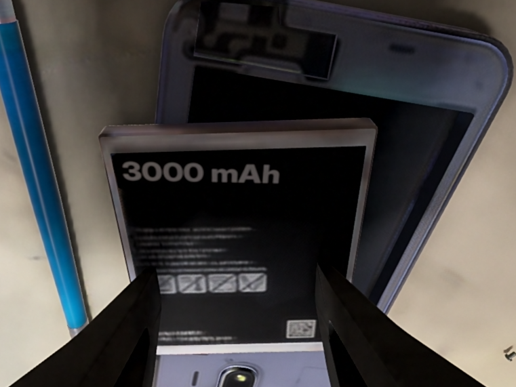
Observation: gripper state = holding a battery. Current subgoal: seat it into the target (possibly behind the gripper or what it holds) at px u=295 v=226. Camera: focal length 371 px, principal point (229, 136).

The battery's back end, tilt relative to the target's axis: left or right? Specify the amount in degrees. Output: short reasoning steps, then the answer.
Leading end at (240, 248)
10 mm back along its center line: (241, 276)
If it were straight, that would be at (241, 276)
The difference has a component of 0.0 px right
At about 3.87 px/mm, that's 0.0 / 3.87 = 0.0 mm
Its back end leans asin(0.0 / 10) = 0° that way
Answer: 0°

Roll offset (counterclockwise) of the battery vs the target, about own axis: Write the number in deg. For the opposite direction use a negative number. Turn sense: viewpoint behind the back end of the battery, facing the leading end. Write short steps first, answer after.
Across its leading end, its midline runs from (129, 251) to (351, 245)
Matched to the target, that would run from (128, 234) to (346, 262)
So it's rolled about 12° counterclockwise
Answer: 12

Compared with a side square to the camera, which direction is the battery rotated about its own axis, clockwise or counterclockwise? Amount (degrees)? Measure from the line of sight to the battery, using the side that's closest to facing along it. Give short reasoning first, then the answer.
Across its leading end, its midline runs from (129, 251) to (351, 245)
Square to the camera, that would run from (129, 252) to (351, 245)
So it's rolled about 0°
Answer: 0°

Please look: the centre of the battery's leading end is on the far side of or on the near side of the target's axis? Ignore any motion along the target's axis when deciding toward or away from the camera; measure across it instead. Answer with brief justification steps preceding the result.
Leading end at (240, 248), target at (295, 226)
Gap along the axis ≈ 0.3 mm
Pushed straight in, it lands at (240, 247)
Its miss has a component of 15.4 px to the far side
Scale that way ≈ 2.77 px/mm
Offset = 15.4 / 2.77 = 5.6 mm
Answer: far side

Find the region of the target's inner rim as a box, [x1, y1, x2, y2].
[160, 64, 477, 333]

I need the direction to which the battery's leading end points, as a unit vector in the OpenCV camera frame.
[0.00, -0.46, 0.89]
